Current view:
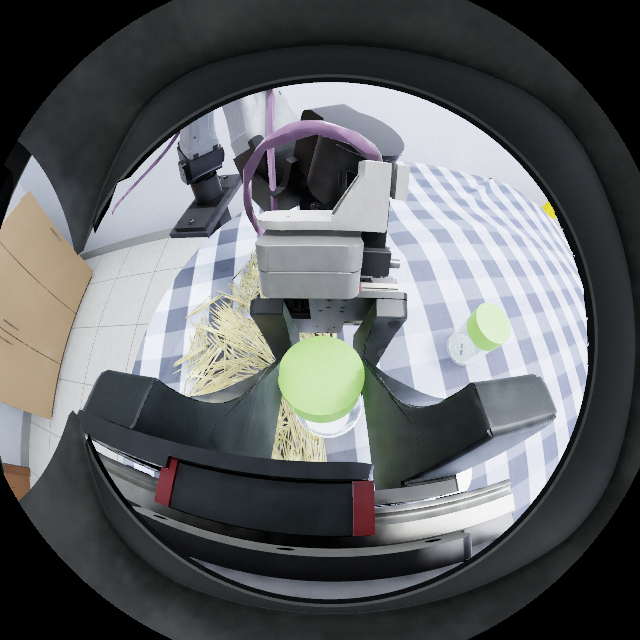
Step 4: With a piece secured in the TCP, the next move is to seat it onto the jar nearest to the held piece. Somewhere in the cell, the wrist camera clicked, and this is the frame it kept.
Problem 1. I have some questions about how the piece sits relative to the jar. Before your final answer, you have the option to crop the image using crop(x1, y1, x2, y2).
crop(260, 340, 410, 490)
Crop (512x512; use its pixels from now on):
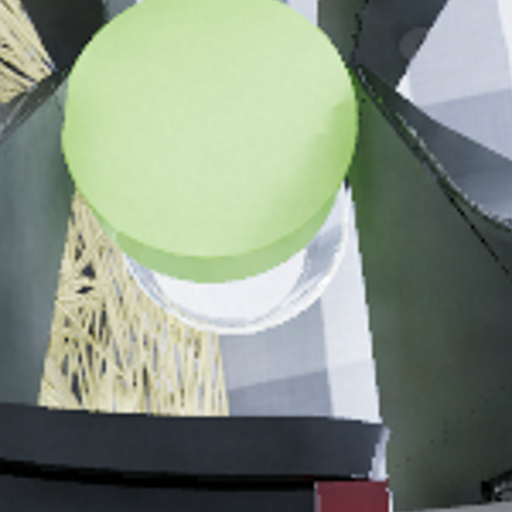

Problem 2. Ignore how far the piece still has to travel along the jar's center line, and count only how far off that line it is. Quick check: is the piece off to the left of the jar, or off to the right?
It's off to the left.

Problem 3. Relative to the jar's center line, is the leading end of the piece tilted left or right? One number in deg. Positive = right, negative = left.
+2.2

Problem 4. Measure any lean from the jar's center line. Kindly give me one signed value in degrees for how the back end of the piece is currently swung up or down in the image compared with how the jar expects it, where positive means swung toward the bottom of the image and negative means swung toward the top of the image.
-7.6°

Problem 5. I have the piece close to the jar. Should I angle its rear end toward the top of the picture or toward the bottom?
Bottom

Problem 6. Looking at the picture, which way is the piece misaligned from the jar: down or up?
Up

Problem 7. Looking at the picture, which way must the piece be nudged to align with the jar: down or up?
Down
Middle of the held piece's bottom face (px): (211,156)
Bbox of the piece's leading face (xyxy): [82, 41, 343, 284]
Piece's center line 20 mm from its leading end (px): (208,115)
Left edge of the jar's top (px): (116,208)
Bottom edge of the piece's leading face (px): (211,284)
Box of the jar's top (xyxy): [116, 99, 348, 324]
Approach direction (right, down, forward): [0.00, 0.47, 0.88]
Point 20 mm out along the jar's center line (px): (237,191)
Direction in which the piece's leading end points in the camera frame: [0.04, 0.58, 0.81]

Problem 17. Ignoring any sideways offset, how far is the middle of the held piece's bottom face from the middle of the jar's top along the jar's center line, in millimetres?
Hard to tell when looking along the axis: about 0 to 16 mm. A look from the side would help.
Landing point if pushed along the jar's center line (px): (211,166)
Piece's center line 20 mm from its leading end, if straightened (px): (213,130)
